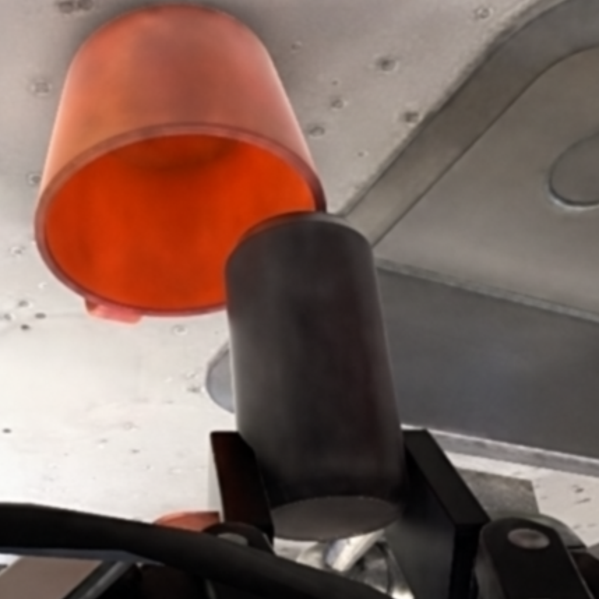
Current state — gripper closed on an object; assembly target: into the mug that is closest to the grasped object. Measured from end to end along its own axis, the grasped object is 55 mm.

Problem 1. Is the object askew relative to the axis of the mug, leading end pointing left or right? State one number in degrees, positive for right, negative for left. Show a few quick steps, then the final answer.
Leading end at (295, 248)
50 mm back along its center line: (324, 493)
If it were straight, that would be at (330, 486)
The difference has a component of 5.0 px left
At about 6.04 px/mm, that's 5.0 / 6.04 = 0.8 mm
Its back end leans asin(0.8 / 50) = 1° that way, so its leading end points right
So: 1

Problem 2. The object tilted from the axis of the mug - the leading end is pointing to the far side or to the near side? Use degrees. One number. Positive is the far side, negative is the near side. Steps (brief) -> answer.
If it were straight, the object would be seen about 52° from end-on
It's seen about 56° from end-on
Its back end leans 56 - 52 = 4° to the far side, so its leading end points to the near side
So: -4

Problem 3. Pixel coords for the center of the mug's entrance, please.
(180, 235)

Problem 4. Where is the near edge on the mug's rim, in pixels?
(162, 137)

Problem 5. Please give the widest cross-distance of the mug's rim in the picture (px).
271 px

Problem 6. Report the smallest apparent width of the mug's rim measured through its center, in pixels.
175 px

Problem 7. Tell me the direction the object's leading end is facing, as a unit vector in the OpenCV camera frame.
[-0.03, -0.91, 0.42]

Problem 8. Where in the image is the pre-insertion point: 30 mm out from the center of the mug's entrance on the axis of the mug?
(189, 365)

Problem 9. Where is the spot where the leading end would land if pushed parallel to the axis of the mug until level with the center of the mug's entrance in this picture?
(292, 224)
